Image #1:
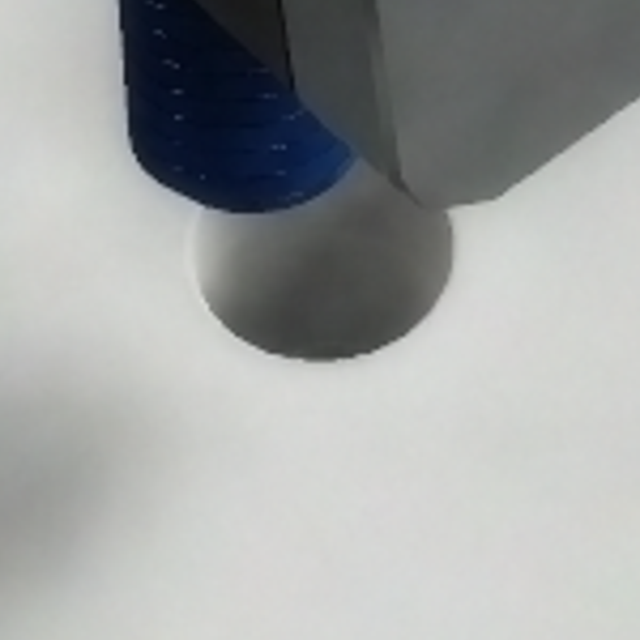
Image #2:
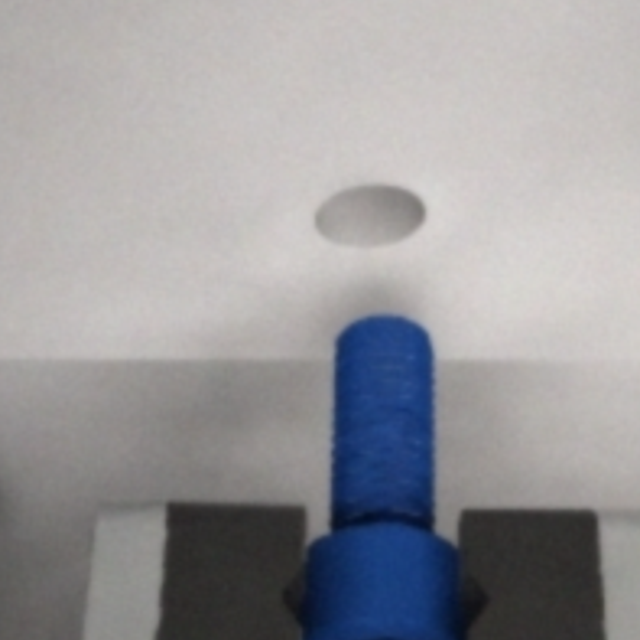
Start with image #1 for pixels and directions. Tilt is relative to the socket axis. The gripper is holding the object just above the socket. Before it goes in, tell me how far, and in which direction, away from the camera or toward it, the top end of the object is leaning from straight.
9 degrees, away from the camera
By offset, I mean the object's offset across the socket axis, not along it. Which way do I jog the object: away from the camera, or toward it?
away
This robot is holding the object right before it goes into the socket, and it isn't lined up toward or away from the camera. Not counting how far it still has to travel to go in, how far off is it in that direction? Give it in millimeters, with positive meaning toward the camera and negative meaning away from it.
+2 mm
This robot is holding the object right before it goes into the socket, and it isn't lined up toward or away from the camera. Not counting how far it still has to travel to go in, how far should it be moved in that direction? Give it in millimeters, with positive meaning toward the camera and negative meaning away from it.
-2 mm
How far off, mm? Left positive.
2 mm
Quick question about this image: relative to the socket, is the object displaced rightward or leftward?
It's displaced leftward.
